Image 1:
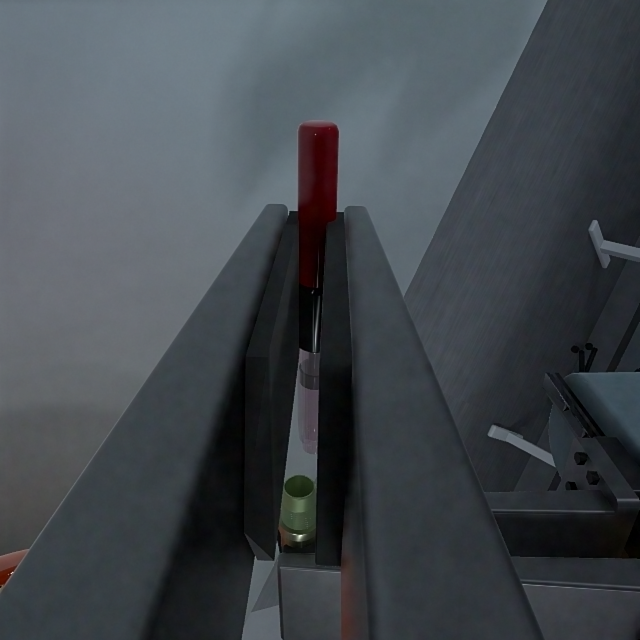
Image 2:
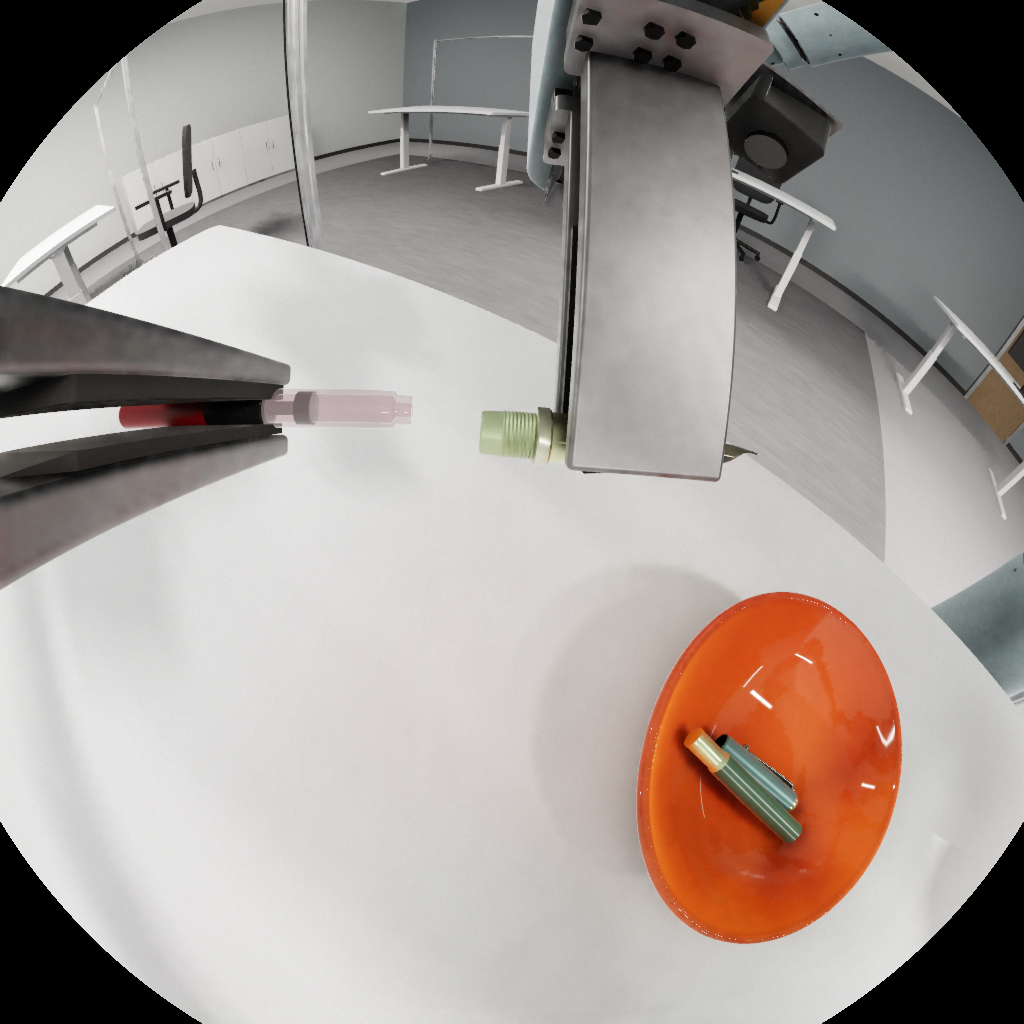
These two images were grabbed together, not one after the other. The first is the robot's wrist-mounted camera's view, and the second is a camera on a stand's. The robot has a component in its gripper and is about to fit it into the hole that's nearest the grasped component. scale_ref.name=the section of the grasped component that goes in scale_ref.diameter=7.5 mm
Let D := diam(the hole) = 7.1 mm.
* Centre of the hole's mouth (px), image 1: [299, 486]
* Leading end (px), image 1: [313, 445]
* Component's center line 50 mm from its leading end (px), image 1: [316, 247]
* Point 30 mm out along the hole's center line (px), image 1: [298, 383]
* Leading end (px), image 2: [412, 410]
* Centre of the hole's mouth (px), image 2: [480, 432]
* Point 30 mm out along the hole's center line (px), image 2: [330, 426]
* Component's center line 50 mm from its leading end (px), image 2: [189, 411]
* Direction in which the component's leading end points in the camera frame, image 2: [0.99, 0.04, 0.16]
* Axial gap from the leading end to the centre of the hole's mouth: 13.2 mm
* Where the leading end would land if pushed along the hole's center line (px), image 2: [481, 413]
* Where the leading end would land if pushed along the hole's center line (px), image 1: [313, 487]

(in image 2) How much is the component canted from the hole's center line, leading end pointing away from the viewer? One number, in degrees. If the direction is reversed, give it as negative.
6

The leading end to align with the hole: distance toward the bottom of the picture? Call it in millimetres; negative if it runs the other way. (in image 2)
3.5

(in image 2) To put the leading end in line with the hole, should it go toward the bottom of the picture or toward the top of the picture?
Down
